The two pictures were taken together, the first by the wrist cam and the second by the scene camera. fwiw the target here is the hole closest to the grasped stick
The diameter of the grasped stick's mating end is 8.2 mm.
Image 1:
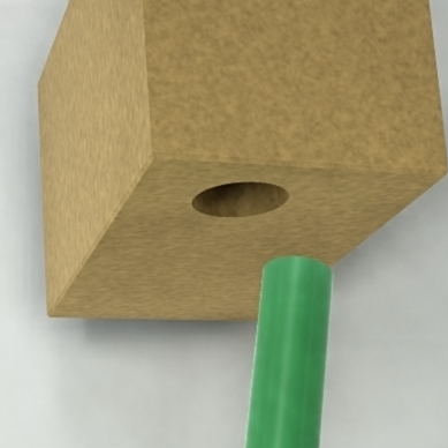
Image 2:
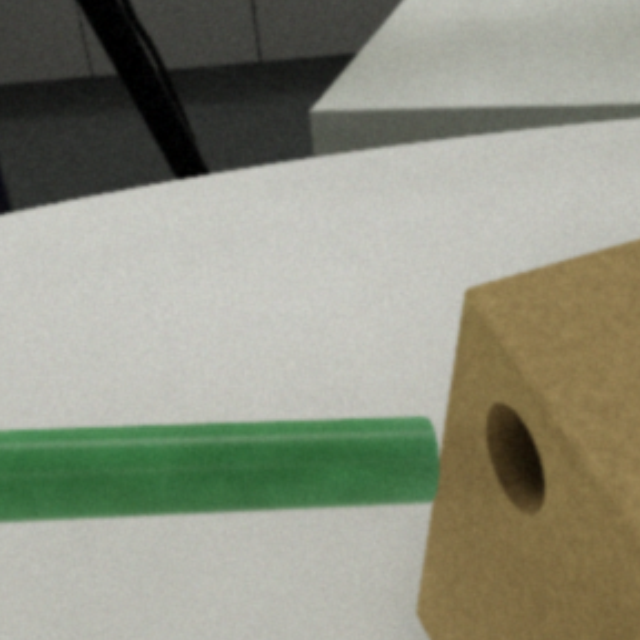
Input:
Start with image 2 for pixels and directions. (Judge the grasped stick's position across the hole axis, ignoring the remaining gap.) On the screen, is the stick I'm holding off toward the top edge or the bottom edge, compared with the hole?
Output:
top
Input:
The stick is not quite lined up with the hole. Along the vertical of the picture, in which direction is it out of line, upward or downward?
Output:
Upward
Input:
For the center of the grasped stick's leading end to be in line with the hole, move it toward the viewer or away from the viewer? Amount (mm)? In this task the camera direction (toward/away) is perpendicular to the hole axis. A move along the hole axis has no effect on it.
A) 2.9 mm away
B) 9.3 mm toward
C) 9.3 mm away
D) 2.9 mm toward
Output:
C
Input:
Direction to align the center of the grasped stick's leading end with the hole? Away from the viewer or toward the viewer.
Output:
Away
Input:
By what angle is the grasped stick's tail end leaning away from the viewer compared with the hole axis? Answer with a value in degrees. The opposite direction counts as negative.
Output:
1
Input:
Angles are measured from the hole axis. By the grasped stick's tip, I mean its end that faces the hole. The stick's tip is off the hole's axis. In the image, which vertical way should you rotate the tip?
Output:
Up
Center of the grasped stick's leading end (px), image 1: (298, 273)
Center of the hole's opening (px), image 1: (240, 200)
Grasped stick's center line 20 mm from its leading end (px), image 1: (282, 439)
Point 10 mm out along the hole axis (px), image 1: (246, 279)
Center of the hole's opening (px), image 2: (514, 459)
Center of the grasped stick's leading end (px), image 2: (426, 459)
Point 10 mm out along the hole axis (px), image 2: (424, 488)
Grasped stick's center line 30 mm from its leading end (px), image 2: (93, 474)
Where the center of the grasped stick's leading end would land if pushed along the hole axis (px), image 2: (543, 422)
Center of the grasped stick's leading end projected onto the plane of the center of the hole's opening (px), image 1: (289, 173)
